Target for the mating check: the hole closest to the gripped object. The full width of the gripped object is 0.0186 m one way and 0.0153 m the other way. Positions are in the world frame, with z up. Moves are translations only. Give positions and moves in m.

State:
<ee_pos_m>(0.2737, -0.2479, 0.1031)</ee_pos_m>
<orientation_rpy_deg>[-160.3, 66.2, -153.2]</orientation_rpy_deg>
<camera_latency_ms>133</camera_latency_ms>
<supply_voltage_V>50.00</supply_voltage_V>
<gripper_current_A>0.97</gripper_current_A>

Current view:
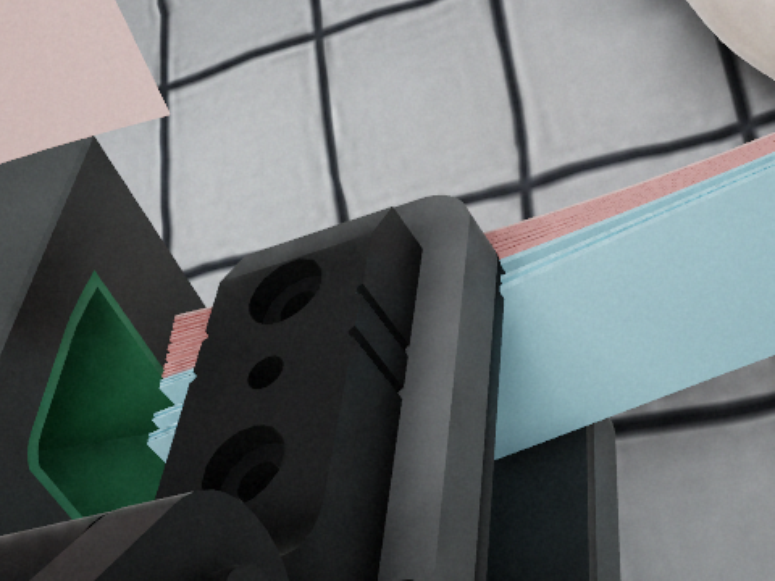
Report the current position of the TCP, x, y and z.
(0.2737, -0.2479, 0.1031)
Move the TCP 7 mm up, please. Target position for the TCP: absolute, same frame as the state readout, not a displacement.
(0.2737, -0.2479, 0.1101)
